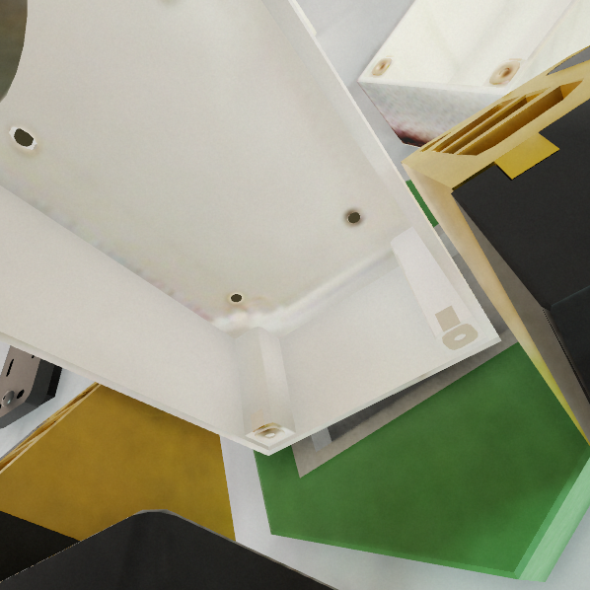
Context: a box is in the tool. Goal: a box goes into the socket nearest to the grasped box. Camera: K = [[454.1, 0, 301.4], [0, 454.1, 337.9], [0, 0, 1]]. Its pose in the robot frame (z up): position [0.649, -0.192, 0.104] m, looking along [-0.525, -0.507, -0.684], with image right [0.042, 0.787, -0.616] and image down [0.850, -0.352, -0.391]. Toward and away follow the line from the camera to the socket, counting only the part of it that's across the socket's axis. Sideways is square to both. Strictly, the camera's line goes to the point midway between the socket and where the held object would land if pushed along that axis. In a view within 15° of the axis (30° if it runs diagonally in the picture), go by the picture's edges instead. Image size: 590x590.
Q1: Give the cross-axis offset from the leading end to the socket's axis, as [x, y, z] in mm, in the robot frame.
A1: [-6.5, 6.1, 0.0]

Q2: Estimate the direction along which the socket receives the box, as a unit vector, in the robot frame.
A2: [0.00, 0.00, -1.00]

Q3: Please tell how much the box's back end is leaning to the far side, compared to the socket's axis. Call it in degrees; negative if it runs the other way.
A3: -1.3

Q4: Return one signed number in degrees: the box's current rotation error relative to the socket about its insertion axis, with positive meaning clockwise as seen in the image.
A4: 5.5

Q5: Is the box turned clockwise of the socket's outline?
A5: Yes.

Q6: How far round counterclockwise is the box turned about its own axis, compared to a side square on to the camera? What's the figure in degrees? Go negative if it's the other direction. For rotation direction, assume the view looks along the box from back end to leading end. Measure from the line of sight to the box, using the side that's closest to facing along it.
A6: -26.5

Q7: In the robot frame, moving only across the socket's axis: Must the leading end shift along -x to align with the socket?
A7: yes

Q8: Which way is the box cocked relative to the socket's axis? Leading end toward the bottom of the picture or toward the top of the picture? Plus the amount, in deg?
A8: down, 2.9°

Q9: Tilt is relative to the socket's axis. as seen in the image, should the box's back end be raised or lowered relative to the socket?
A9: it should be lowered.

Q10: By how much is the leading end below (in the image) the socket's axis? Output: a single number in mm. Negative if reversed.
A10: 9

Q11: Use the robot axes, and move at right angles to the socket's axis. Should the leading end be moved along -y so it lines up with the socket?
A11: no

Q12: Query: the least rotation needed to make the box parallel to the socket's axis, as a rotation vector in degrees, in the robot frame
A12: [3, 1, 0]
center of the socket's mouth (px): (388, 335)
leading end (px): (354, 348)
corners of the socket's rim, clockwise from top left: (285, 353), (461, 219), (539, 309), (316, 452)
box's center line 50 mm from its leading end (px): (230, 246)
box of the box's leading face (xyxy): [253, 238, 501, 455]
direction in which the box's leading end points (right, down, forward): [0.57, 0.42, 0.70]
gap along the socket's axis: 10 mm
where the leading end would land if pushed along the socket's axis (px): (373, 361)
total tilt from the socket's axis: 3.2°
